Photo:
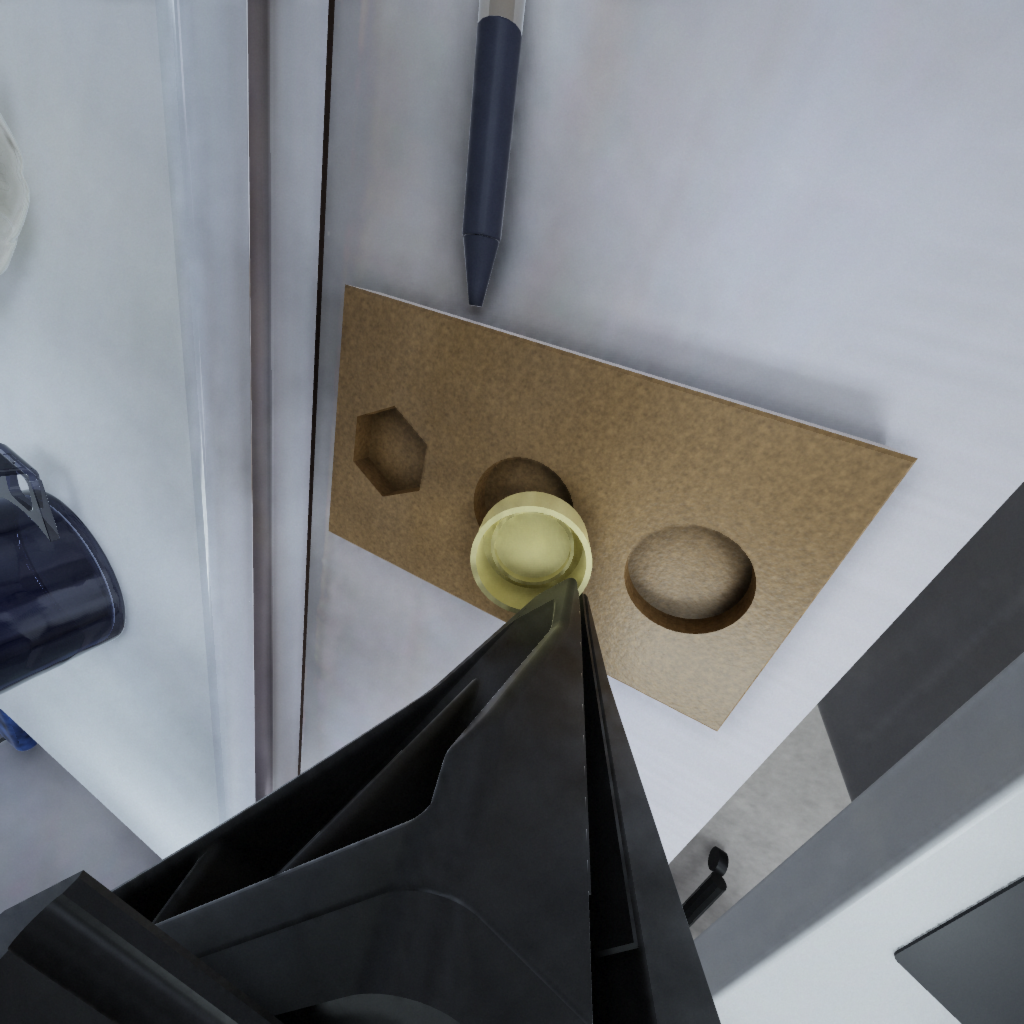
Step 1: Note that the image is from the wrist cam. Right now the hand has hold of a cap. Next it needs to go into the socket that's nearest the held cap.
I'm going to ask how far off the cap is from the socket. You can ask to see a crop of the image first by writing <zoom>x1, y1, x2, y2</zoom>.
<zoom>390, 410, 670, 690</zoom>
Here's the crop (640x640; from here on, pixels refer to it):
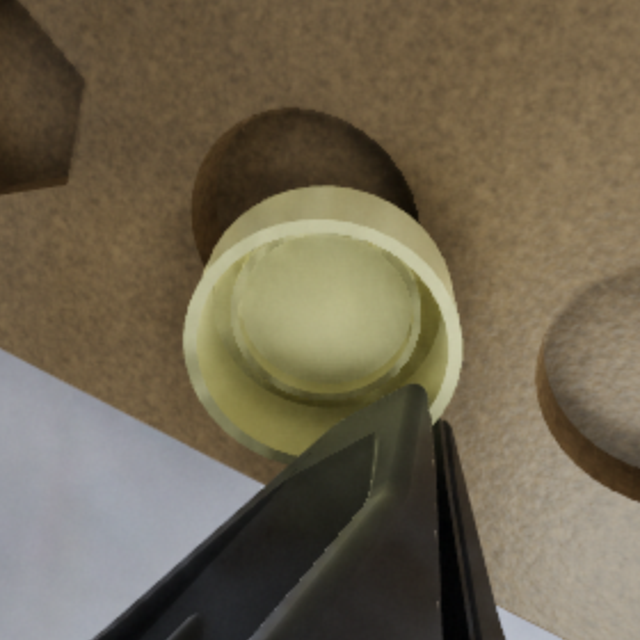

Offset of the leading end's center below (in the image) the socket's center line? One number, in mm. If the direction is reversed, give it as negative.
5.6

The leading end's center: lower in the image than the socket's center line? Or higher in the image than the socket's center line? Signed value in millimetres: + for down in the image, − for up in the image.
5.6

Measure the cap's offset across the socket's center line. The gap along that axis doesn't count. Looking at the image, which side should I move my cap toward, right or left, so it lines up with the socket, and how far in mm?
Left, 7.1 mm

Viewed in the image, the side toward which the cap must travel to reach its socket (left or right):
Left

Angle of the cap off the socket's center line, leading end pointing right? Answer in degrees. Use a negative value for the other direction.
-17.4
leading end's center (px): (326, 303)
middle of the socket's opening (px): (300, 230)
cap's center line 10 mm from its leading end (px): (322, 339)
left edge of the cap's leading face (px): (203, 298)
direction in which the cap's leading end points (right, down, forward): [0.10, -0.34, 0.94]
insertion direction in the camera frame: [0.39, -0.31, 0.87]
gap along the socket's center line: 9.0 mm
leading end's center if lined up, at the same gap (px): (273, 252)
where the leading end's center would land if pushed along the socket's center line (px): (349, 277)
